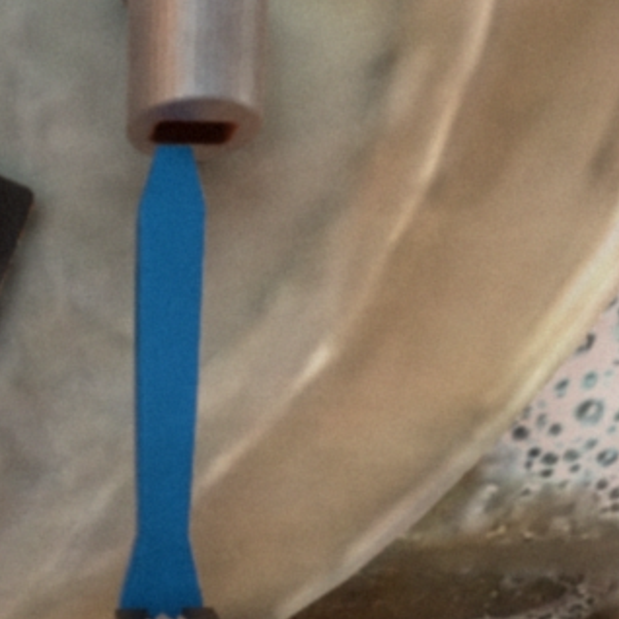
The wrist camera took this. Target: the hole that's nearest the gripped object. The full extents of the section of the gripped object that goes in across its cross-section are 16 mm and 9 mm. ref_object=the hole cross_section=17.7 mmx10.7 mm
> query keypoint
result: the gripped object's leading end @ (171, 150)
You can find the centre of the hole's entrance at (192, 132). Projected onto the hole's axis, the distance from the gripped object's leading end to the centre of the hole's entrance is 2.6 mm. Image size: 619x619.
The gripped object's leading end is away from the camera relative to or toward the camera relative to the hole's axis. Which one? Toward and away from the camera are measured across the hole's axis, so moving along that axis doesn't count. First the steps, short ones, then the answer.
Leading end at (171, 150), hole at (192, 132)
Gap along the axis ≈ 2.6 mm
Pushed straight in, it lands at (172, 138)
Its miss has a component of 4.3 px away from the camera
Scale that way ≈ 2.04 px/mm
Offset = 4.3 / 2.04 = 2.1 mm
Final answer: away
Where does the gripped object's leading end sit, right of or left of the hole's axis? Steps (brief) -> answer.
Leading end at (171, 150), hole at (192, 132)
Gap along the axis ≈ 2.6 mm
Pushed straight in, it lands at (172, 138)
Its miss has a component of 20.5 px left
Scale that way ≈ 4.46 px/mm
Offset = 20.5 / 4.46 = 4.6 mm
Final answer: left
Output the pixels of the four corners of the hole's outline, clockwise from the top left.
(157, 120), (238, 122), (225, 144), (150, 142)
